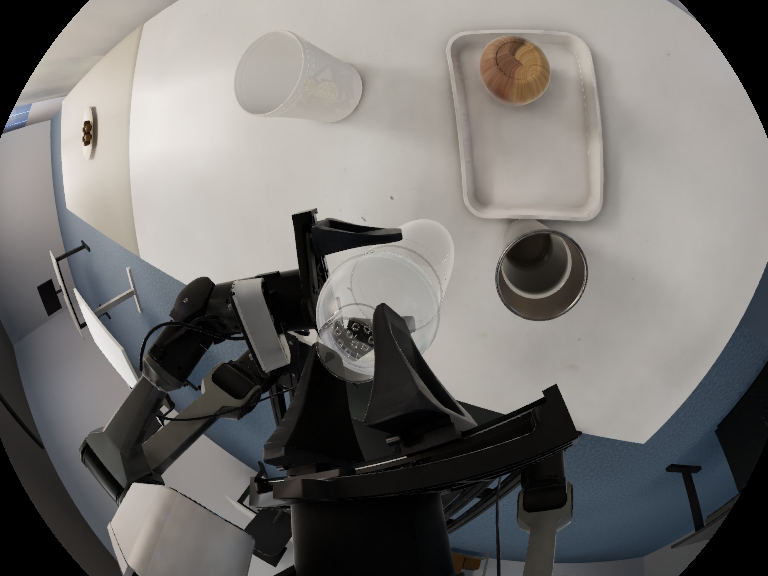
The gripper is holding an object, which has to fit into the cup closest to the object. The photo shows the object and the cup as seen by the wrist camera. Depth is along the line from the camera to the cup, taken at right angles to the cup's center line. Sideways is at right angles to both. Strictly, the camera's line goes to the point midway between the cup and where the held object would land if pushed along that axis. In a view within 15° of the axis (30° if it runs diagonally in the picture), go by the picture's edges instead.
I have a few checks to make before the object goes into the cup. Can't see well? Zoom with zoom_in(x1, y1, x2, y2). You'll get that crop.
zoom_in(260, 180, 510, 430)
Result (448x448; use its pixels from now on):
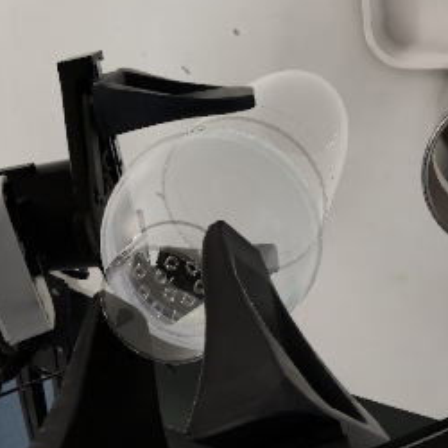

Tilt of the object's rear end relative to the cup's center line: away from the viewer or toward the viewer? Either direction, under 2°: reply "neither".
Toward

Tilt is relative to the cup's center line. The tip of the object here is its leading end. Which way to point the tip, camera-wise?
Toward the camera.

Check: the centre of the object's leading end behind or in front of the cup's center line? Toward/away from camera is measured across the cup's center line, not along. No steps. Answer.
In front

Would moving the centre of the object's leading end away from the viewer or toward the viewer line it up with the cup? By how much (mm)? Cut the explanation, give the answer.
8.3 mm away
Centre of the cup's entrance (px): [240, 200]
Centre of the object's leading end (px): [222, 223]
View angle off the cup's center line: 31°
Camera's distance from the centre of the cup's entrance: 25.1 cm
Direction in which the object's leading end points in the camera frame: [0.24, -0.27, 0.93]
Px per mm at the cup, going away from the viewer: 1.7
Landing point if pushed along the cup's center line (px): [247, 187]
